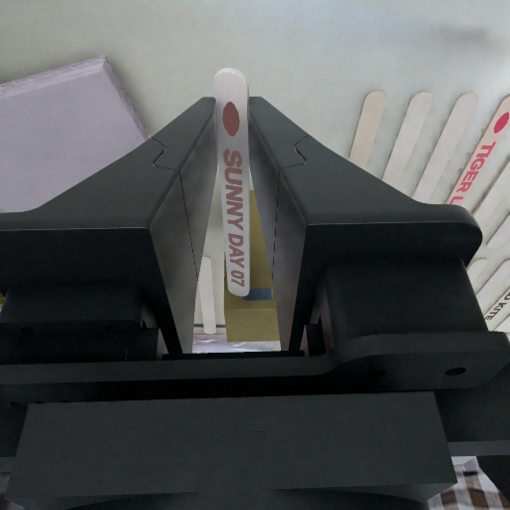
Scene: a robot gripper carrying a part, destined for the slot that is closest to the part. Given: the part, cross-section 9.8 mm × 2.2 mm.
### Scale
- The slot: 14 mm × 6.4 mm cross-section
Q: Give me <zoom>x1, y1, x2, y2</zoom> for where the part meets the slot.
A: <zoom>180, 220, 290, 330</zoom>
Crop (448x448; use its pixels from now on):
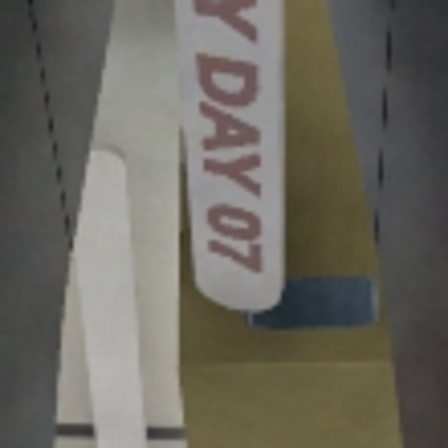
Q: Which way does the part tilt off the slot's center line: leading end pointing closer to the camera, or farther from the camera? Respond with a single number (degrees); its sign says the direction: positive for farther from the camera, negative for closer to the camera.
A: -1
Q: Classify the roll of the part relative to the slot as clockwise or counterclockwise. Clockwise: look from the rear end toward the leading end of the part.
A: Clockwise
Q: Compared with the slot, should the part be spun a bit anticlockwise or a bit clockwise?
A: anticlockwise
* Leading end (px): x=240, y=303
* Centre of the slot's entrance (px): x=310, y=302
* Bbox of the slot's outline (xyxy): [248, 277, 373, 328]
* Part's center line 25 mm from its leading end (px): x=235, y=174
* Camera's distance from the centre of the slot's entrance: 21.4 cm
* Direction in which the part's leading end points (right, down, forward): [-0.01, 0.59, 0.81]
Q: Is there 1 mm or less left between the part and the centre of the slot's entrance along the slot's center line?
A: Yes
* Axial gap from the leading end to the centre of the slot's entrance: 0.4 mm
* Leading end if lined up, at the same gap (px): x=310, y=301
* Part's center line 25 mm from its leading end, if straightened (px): x=233, y=177
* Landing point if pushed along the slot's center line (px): x=240, y=304
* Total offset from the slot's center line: 7.9 mm
